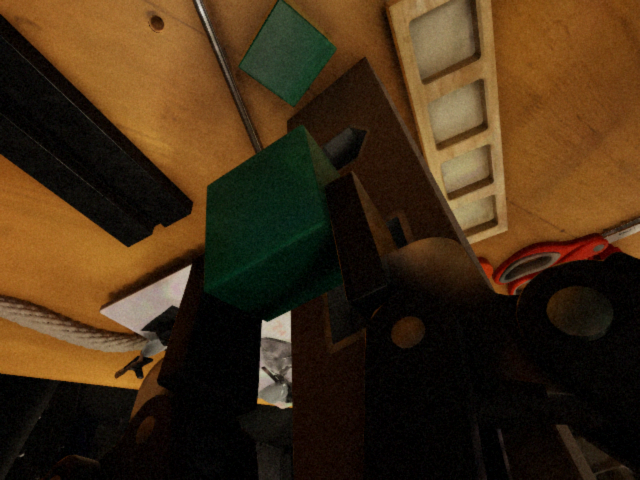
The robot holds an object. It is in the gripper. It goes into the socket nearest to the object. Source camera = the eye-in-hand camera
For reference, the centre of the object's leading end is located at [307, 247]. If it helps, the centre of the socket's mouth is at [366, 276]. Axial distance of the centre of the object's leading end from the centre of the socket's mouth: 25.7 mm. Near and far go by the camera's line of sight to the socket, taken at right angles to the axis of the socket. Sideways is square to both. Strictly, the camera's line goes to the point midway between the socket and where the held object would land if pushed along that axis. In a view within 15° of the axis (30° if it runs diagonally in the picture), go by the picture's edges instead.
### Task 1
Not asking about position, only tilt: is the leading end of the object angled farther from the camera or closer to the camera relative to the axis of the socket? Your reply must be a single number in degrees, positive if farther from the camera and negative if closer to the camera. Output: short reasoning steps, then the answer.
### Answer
Leading end at [307, 247]
20 mm back along its center line: [264, 211]
If it were straight, that would be at [255, 206]
The difference has a component of 7.7 px closer to the camera
At about 1.77 px/mm, that's 7.7 / 1.77 = 4.4 mm
Its rear end leans asin(4.4 / 20) = 13° that way, so its leading end points farther from the camera
=> 13
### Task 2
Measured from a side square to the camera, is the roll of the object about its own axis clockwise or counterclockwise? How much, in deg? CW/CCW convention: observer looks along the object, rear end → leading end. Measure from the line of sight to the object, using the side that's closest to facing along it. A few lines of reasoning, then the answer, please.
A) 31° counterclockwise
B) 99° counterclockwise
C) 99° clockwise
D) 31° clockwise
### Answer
Across its leading end, its midline runs from [262, 269] to [357, 223]
Square to the camera, that would run from [271, 290] to [343, 204]
So it's rolled about 31° clockwise
=> D
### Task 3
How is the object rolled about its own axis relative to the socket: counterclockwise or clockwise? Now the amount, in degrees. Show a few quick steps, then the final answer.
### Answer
Across its leading end, its midline runs from [262, 269] to [357, 223]
Matched to the socket, that would run from [262, 269] to [357, 223]
So it's rolled about 0°
=> 0°
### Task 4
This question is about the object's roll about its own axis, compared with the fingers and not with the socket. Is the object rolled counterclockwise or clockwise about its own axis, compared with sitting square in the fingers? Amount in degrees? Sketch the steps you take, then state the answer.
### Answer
Across its leading end, its midline runs from [262, 269] to [357, 223]
Square in the fingers, that would run from [262, 270] to [357, 222]
So it's rolled about 1° clockwise
=> Clockwise, 1°
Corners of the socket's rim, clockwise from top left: [323, 259], [397, 215], [427, 300], [332, 344]
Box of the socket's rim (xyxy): [323, 215, 427, 344]
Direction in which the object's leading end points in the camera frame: [0.49, 0.45, 0.75]
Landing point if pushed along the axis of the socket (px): [358, 288]
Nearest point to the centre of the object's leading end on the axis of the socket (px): [317, 234]
